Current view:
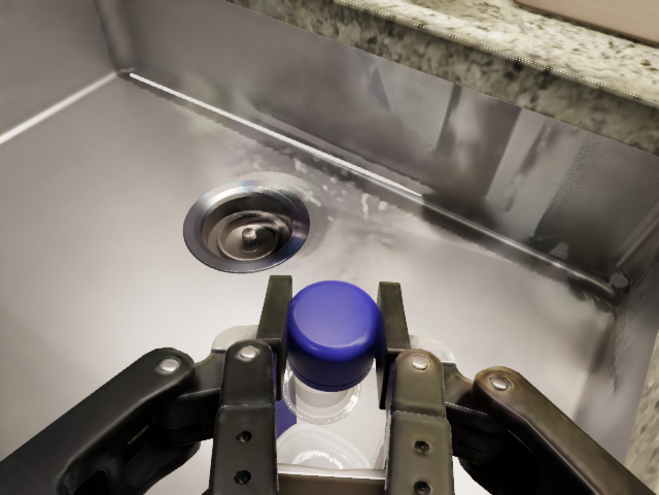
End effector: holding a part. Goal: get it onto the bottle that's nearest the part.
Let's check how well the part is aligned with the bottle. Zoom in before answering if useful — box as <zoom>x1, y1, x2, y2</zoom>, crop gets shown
<zoom>260, 290, 410, 440</zoom>
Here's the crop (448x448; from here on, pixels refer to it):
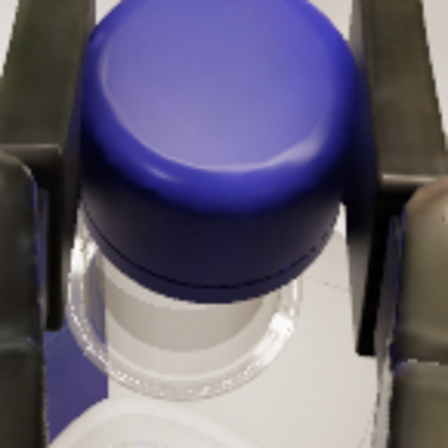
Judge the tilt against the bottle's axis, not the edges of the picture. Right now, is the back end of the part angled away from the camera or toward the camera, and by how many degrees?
Away from the camera, 3.4 degrees
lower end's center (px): (209, 183)
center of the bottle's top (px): (187, 206)
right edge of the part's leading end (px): (341, 191)
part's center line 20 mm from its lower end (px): (219, 82)
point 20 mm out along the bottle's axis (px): (190, 120)
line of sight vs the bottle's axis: 26.7°
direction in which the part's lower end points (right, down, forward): [-0.05, 0.68, 0.73]
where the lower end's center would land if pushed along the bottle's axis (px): (207, 209)
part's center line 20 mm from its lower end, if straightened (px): (215, 92)
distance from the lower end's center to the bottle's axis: 2.5 mm
